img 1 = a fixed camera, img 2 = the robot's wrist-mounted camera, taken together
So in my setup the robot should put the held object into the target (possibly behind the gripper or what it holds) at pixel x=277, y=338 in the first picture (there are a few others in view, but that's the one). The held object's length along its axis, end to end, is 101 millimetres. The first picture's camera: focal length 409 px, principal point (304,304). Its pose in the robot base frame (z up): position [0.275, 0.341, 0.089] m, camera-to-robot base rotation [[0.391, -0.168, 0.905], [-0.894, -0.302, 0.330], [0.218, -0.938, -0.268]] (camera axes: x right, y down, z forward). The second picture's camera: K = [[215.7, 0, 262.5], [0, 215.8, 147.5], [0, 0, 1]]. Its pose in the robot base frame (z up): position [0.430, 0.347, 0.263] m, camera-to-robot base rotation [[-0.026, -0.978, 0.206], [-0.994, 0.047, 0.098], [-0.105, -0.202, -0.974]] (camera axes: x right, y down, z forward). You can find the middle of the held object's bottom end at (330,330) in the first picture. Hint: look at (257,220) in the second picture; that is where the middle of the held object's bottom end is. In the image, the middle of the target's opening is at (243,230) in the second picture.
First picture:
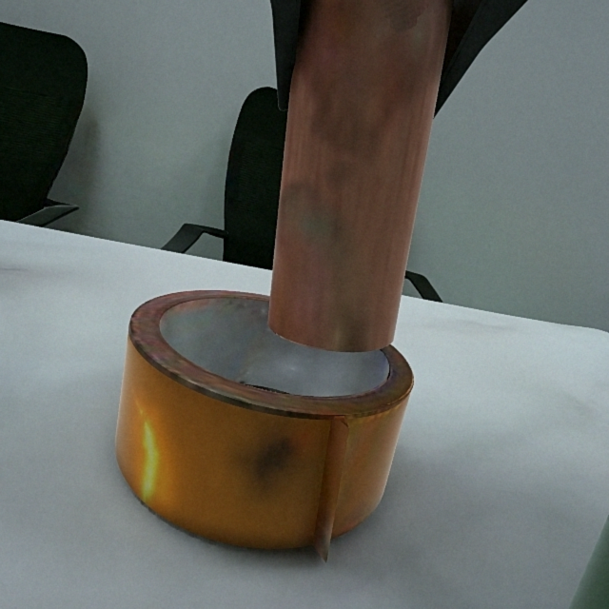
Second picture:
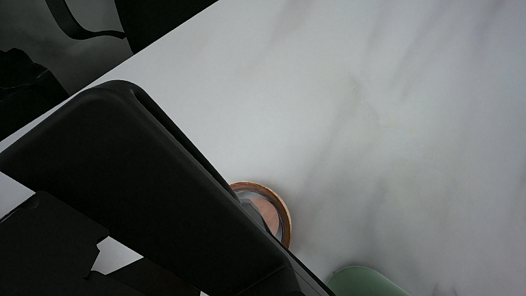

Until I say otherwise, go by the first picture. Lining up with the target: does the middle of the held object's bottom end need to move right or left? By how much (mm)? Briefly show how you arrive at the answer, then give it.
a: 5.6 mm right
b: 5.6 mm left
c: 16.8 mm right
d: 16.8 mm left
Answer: Leading end at (330,330), target at (277,338)
Gap along the axis ≈ 5.6 mm
Pushed straight in, it lands at (326,344)
Its miss has a component of 49.1 px right
Scale that way ≈ 2.92 px/mm
Offset = 49.1 / 2.92 = 16.8 mm
Answer: d

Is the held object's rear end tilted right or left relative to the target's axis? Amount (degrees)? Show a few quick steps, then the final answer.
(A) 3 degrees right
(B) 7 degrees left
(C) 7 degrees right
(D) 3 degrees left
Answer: Leading end at (330,330)
50 mm back along its center line: (349,178)
If it were straight, that would be at (368,181)
The difference has a component of 18.7 px left
At about 3.2 px/mm, that's 18.7 / 3.2 = 5.8 mm
Its rear end leans asin(5.8 / 50) = 7° that way, so its leading end points right
Answer: B

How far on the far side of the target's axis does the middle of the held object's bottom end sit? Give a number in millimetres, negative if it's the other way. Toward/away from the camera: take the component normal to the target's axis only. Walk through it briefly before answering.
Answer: The first picture: leading end at (330,330), target at (277,338)
The second picture: leading end at (257,220), target at (243,230)
Let g be the gap along the axis, d the offset away from the first picture's camera, and s the offset to the right in the first picture
s ≈ 16.8 mm
In the first picture it looks 6.4 mm out along the axis: 0.93 g + 0.36 d - 0.02 s = 6.4
In the second picture it looks 1.5 mm across the axis (down is positive): -0.94 d + 0.34 s = 1.5
Solving: g = 5.5 mm, d = 4.5 mm
Answer: 4.5
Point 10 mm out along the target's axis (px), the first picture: (283,310)
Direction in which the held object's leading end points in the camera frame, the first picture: [-0.10, 0.96, 0.24]
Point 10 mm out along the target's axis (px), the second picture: (241,232)
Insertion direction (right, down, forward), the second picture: [0.11, 0.20, 0.97]
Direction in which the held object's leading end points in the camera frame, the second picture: [0.22, 0.18, 0.96]
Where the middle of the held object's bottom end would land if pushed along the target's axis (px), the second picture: (257,219)
